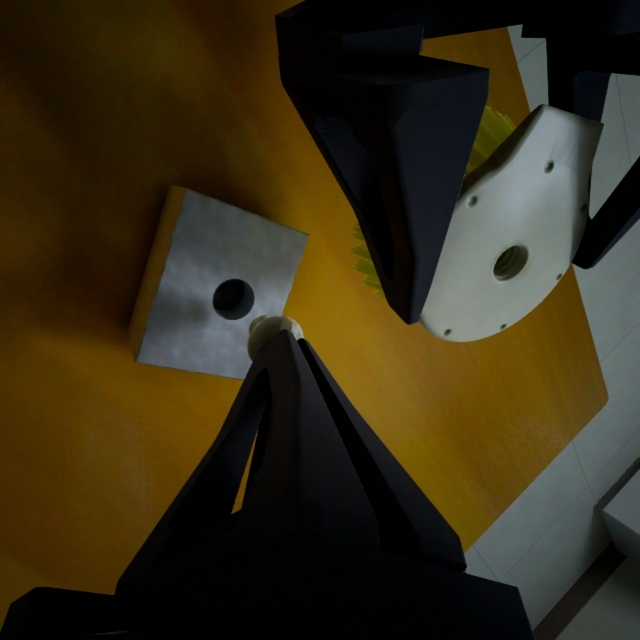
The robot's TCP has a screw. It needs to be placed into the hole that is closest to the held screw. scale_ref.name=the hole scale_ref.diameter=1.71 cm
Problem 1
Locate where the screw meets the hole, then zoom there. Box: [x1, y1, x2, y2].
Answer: [180, 250, 320, 390]
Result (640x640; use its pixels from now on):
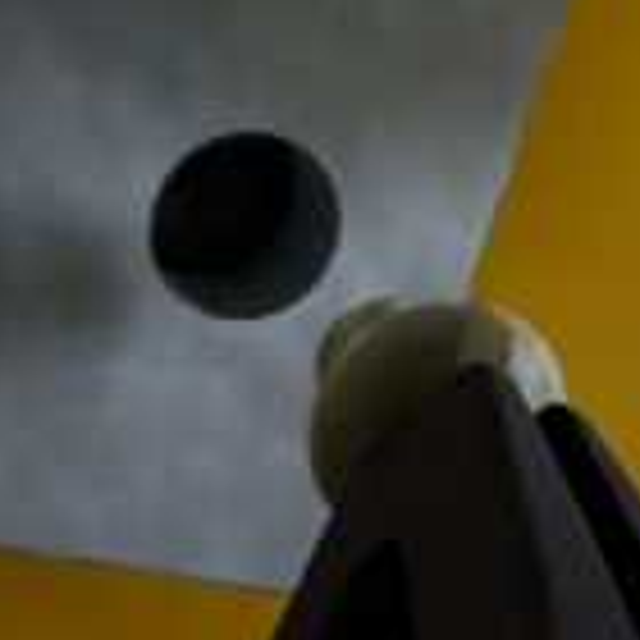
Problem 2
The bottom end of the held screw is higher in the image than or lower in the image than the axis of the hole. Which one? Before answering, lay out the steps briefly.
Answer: Leading end at (380, 358), hole at (246, 227)
Gap along the axis ≈ 18.8 mm
Pushed straight in, it lands at (311, 292)
Its miss has a component of 72.9 px toward the bottom of the picture
Scale that way ≈ 10.83 px/mm
Offset = 72.9 / 10.83 = 6.7 mm
Answer: Lower
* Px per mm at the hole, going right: 11.3
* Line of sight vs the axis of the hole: 22 degrees
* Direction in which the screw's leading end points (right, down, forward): [-0.41, -0.34, 0.85]
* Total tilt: 3 degrees
